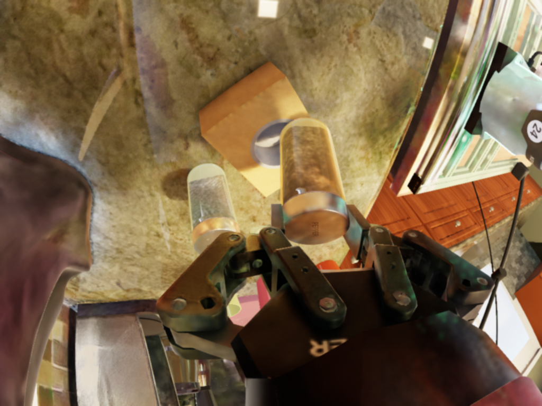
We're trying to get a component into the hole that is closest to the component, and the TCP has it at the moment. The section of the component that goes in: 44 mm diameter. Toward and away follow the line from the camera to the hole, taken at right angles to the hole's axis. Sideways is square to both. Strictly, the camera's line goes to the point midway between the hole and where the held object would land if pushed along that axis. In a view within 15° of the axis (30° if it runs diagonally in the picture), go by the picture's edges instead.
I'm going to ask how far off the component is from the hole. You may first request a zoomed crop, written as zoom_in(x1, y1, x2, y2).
zoom_in(210, 80, 420, 290)
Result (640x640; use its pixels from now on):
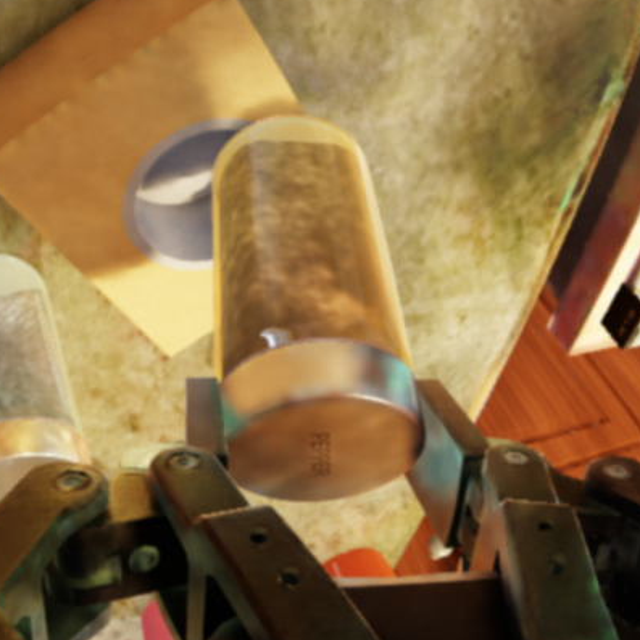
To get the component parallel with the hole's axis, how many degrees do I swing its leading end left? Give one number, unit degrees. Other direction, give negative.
18
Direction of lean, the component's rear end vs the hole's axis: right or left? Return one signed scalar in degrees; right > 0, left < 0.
-18
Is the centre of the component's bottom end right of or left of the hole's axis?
right
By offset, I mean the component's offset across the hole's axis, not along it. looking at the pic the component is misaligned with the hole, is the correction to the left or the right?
to the left
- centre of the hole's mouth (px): (212, 198)
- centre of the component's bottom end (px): (289, 174)
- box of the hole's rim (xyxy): [134, 129, 286, 261]
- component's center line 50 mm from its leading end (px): (305, 304)
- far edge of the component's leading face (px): (316, 224)
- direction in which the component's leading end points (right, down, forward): [0.02, -0.80, 0.60]
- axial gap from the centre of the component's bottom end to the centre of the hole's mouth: 7.1 mm
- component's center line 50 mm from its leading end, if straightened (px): (367, 285)
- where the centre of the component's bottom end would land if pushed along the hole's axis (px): (280, 161)
